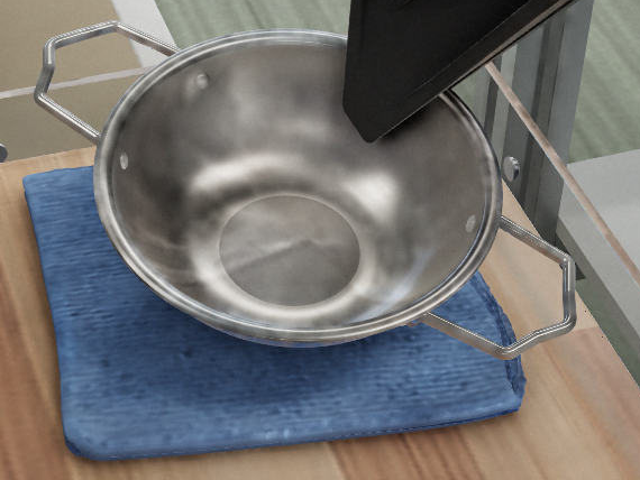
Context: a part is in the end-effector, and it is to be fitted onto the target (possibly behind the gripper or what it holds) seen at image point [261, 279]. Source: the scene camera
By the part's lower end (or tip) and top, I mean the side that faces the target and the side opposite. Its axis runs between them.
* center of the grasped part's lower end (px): (289, 250)
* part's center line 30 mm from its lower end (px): (298, 172)
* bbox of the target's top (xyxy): [21, 128, 528, 464]
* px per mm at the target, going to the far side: 2.7
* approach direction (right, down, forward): [-0.06, 0.75, 0.66]
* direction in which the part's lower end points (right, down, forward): [-0.10, 0.64, 0.76]
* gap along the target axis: 10.3 mm
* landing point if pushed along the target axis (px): (288, 281)
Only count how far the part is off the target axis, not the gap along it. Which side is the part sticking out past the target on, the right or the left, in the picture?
right
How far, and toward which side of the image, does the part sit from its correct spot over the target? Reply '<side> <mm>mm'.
right 6.8mm
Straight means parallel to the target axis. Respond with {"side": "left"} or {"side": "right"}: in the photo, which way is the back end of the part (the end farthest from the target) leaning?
{"side": "right"}
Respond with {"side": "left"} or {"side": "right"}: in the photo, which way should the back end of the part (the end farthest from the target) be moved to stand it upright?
{"side": "left"}
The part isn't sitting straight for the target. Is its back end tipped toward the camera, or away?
Toward
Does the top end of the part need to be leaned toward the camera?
No
